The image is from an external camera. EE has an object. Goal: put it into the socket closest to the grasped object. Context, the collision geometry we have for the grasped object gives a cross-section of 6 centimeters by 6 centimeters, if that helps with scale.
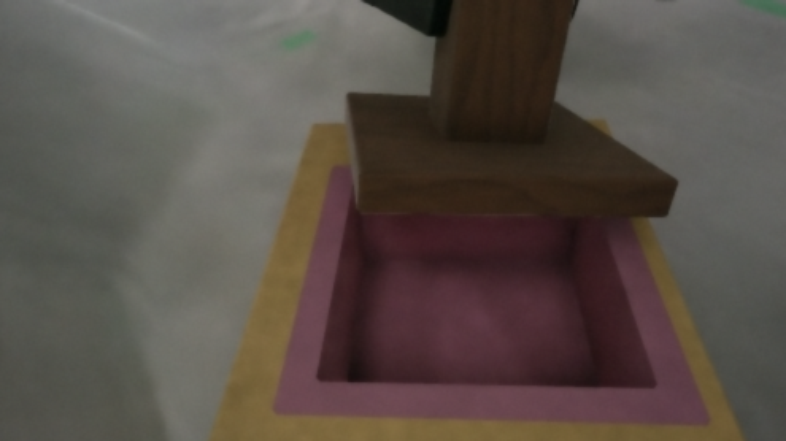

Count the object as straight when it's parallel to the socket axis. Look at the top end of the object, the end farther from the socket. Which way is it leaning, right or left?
Right
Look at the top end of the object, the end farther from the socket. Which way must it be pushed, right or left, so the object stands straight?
Left
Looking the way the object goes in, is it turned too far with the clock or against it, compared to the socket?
Against it
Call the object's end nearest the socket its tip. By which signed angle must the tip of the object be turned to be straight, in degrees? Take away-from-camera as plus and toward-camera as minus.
+16°
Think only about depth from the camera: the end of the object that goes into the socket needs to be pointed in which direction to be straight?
Away from the camera
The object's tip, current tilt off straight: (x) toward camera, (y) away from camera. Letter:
x
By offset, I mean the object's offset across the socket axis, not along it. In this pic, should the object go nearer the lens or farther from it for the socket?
Nearer
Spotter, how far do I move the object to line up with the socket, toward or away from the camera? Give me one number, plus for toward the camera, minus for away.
+19 mm
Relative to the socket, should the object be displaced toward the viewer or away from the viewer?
Toward the viewer
